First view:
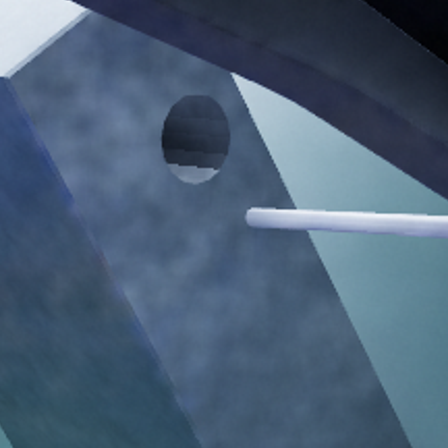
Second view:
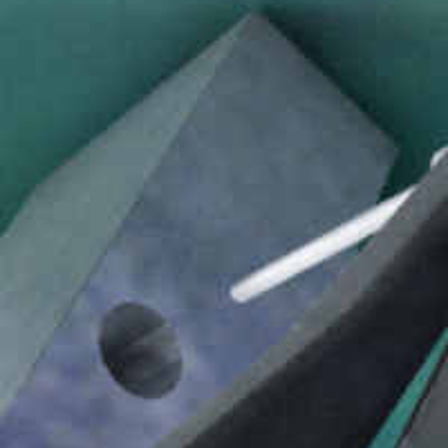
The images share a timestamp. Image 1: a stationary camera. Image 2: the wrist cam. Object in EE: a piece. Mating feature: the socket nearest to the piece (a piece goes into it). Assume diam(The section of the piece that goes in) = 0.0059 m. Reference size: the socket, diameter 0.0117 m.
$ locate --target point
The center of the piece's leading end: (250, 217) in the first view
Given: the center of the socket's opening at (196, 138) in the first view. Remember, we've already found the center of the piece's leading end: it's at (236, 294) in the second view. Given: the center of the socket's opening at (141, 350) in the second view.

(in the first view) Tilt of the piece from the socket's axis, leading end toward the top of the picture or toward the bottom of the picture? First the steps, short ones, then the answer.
Leading end at (250, 217)
20 mm back along its center line: (371, 224)
If it were straight, that would be at (379, 237)
The difference has a component of 12.1 px toward the top of the picture
At about 8.9 px/mm, that's 12.1 / 8.9 = 1.4 mm
Its rear end leans asin(1.4 / 20) = 4° that way, so its leading end points toward the bottom of the picture
=> Down
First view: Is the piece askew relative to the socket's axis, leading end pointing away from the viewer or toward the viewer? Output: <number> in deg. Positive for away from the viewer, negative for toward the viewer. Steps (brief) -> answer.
If it were straight, the piece would be seen about 45° from end-on
It's seen about 41° from end-on
Its rear end leans 45 - 41 = 4° toward the viewer, so its leading end points away from the viewer
=> 4
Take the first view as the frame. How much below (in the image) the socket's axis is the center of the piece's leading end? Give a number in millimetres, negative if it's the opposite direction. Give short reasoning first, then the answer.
Leading end at (250, 217), socket at (196, 138)
Gap along the axis ≈ 8.5 mm
Pushed straight in, it lands at (203, 210)
Its miss has a component of 70.3 px toward the bottom of the picture
Scale that way ≈ 7.66 px/mm
Offset = 70.3 / 7.66 = 9.2 mm
=> 9.2
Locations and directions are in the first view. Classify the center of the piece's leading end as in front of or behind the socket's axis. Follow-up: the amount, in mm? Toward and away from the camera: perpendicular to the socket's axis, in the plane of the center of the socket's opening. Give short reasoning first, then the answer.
The first view: leading end at (250, 217), socket at (196, 138)
The second view: leading end at (236, 294), socket at (141, 350)
Let g be the gap along the axis, d the offset away from the first view's camera, and s the offset downward in the first view
s ≈ 9.2 mm
In the first view it looks 7.4 mm out along the axis: 0.67 g + 0.74 d - 0.03 s = 7.4
In the second view it looks 0.5 mm across the axis (down is positive): -0.95 d + 0.32 s = 0.5
Solving: g = 8.6 mm, d = 2.6 mm
=> 2.6 mm behind
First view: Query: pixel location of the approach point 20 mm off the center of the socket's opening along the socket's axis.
(313, 148)
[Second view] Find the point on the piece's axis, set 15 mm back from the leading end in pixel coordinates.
(317, 250)
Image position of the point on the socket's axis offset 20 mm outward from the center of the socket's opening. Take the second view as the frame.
(249, 281)
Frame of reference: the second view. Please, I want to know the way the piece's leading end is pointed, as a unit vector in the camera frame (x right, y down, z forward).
[-0.59, 0.43, 0.69]
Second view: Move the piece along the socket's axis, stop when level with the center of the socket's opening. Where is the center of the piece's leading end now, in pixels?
(192, 321)
